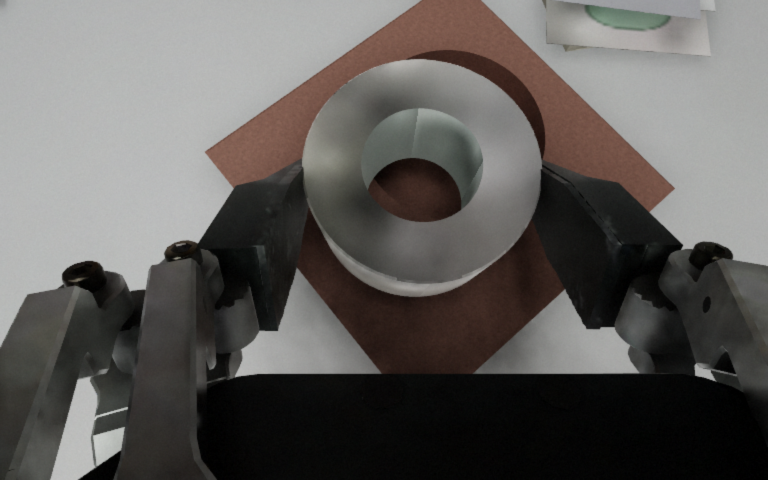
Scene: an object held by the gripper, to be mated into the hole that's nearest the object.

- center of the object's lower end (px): (413, 202)
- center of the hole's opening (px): (452, 131)
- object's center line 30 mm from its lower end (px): (421, 167)
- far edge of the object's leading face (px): (440, 120)
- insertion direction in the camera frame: [-0.02, 0.24, 0.97]
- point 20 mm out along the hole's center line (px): (463, 99)
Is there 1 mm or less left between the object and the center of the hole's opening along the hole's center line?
yes
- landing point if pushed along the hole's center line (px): (413, 203)
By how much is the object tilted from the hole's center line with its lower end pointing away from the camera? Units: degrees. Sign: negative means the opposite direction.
0.8
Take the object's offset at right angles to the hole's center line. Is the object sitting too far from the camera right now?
No
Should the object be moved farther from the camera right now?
Yes
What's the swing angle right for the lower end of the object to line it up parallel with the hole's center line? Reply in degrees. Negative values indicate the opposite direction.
-1.0
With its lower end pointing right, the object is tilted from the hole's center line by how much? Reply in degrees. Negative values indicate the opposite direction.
1.0
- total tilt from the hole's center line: 1.3 degrees
